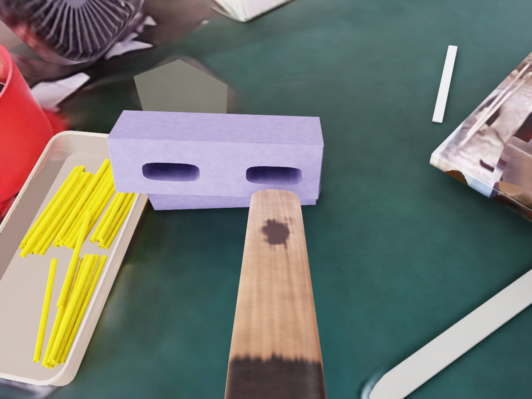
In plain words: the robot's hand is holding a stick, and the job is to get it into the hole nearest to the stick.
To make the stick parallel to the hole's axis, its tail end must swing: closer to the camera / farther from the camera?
farther
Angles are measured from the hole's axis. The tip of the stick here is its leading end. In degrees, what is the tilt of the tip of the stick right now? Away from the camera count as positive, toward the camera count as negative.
+5°
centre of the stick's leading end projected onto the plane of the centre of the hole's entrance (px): (275, 183)
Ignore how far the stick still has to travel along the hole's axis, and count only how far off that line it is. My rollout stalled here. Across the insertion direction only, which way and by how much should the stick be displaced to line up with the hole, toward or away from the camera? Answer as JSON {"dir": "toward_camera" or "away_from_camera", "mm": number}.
{"dir": "toward_camera", "mm": 4.2}
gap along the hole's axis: 6.9 mm
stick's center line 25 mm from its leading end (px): (275, 218)
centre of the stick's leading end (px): (275, 191)
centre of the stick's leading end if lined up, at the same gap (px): (274, 183)
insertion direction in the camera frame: [0.02, -0.56, 0.83]
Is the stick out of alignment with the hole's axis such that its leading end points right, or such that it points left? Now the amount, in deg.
0°
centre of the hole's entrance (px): (274, 175)
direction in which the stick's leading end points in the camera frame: [0.02, -0.48, 0.88]
